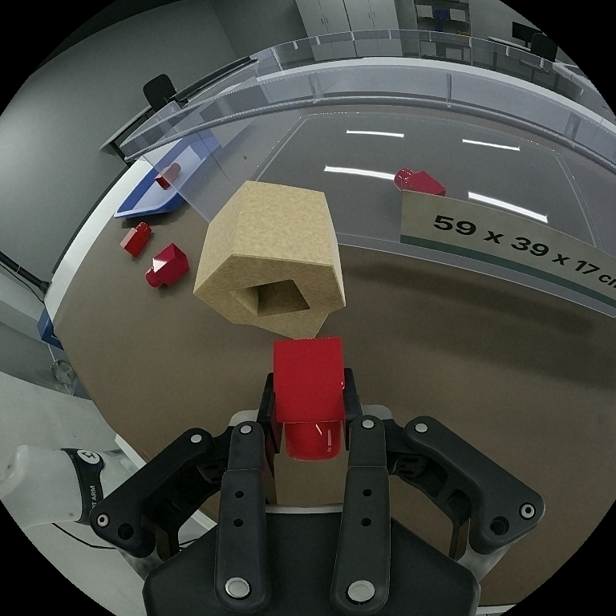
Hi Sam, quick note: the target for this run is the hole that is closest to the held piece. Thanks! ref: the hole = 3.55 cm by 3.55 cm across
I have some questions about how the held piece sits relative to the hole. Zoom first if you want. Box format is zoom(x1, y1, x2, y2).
zoom(180, 280, 440, 540)
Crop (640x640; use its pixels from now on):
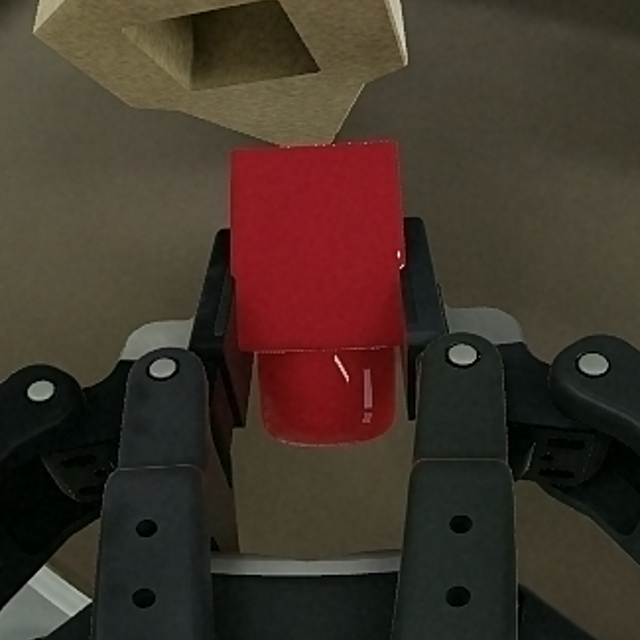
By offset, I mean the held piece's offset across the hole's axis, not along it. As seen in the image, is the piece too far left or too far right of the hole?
Too far right
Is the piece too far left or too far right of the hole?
right
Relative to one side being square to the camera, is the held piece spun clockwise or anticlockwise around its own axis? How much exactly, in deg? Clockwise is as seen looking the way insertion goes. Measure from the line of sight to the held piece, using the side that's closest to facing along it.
3.7 deg anticlockwise
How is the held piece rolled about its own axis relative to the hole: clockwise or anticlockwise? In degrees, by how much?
10.2 deg clockwise
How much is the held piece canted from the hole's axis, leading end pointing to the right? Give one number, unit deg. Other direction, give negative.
0.3
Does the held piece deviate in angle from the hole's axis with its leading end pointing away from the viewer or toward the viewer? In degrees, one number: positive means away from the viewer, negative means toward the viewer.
-1.3
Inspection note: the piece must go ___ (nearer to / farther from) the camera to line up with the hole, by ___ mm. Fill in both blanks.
Nearer to, 1.8 mm
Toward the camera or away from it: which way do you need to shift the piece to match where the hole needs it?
Toward
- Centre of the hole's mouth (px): (226, 51)
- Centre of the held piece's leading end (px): (318, 166)
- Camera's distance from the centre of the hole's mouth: 13.9 cm
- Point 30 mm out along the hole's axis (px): (224, 180)
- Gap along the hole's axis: 26.7 mm
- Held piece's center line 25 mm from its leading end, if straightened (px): (324, 284)
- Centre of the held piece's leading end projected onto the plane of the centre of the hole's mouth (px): (313, 54)
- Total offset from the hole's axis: 19.9 mm
